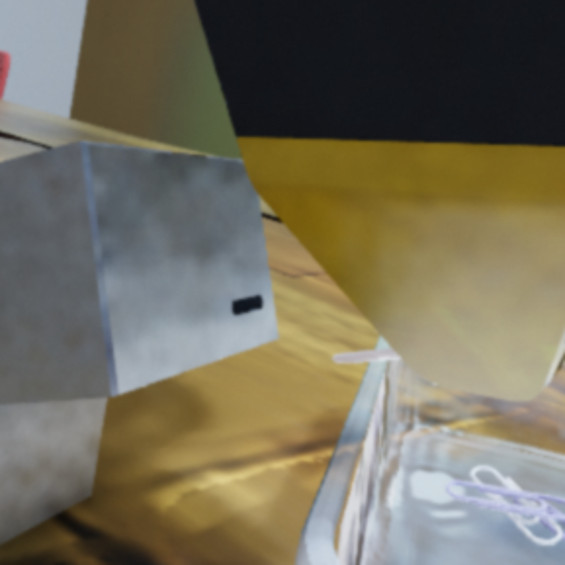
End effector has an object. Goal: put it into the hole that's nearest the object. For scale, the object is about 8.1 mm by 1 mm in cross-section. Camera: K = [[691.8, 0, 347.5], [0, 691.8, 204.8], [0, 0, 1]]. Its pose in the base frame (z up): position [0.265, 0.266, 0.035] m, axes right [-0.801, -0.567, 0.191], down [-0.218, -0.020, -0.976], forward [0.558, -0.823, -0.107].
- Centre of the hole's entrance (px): x=248, y=304
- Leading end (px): x=336, y=359
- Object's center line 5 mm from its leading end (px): x=367, y=356
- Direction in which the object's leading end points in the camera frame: [-0.86, 0.19, 0.47]
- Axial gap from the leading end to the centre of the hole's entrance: 17.0 mm
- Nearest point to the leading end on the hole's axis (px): x=344, y=293
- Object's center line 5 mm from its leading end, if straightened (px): x=368, y=356
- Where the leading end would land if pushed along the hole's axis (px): x=235, y=367
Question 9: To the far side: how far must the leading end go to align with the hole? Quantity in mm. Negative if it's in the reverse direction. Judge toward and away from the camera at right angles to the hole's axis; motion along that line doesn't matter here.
+4.9
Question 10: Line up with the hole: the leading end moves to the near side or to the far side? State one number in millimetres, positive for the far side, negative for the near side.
+4.9
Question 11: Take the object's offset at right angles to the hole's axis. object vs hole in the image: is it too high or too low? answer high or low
low
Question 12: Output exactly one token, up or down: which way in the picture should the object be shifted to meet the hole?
up
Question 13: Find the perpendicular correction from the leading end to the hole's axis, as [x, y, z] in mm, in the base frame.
[4.4, -5.4, 8.0]
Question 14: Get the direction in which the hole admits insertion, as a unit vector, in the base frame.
[0.91, 0.18, -0.37]
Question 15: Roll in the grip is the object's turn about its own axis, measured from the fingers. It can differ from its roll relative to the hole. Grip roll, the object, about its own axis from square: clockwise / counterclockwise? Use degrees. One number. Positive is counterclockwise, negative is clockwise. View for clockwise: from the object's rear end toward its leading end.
-14.5
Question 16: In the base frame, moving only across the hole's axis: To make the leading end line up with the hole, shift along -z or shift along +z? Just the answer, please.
+z
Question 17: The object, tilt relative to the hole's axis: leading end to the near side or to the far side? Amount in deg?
4.7° to the far side
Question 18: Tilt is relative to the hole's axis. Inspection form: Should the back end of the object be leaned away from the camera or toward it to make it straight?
The back end should be leaned 4.7° away from the camera.
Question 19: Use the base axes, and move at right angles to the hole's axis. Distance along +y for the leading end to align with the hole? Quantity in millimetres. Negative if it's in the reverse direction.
-5.4
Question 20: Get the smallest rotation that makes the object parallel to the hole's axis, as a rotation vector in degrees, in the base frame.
[2, -1, 4]
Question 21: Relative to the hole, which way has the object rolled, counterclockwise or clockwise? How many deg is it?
12.8° clockwise
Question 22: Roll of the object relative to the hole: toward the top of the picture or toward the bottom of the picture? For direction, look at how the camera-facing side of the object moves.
Up
